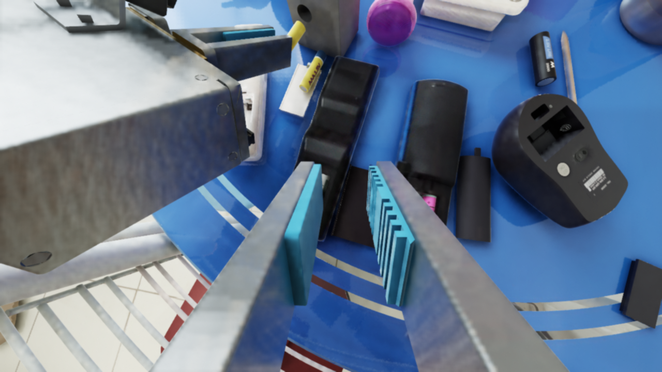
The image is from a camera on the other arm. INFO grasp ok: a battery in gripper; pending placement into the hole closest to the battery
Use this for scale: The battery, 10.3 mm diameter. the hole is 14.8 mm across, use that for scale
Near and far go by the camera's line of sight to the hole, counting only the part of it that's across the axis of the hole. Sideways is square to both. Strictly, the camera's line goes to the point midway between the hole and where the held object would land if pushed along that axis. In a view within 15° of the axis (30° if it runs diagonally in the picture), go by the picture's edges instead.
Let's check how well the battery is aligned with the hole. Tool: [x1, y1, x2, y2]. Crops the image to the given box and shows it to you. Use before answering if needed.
[260, 0, 360, 100]
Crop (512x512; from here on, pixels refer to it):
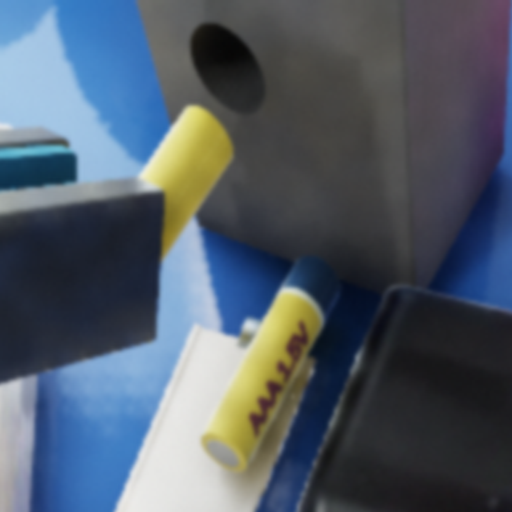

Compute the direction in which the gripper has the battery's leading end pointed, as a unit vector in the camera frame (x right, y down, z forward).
[0.54, -0.84, 0.03]

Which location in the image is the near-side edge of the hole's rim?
[244, 43]

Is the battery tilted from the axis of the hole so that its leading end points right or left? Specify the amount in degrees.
Right, 2°

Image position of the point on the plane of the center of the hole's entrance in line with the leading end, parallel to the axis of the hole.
[233, 94]

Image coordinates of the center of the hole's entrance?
[228, 70]

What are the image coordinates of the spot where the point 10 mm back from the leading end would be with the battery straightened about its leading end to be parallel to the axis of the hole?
[182, 176]

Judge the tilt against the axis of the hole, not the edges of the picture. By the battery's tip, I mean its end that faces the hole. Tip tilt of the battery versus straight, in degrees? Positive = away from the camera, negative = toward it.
-8°

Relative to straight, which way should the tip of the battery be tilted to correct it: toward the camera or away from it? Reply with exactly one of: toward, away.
away

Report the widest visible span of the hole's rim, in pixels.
103 px

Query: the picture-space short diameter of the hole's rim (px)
58 px

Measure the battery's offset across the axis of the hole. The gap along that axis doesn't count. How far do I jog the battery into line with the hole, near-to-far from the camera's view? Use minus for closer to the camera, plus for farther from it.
-3.1 mm

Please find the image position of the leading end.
[210, 132]
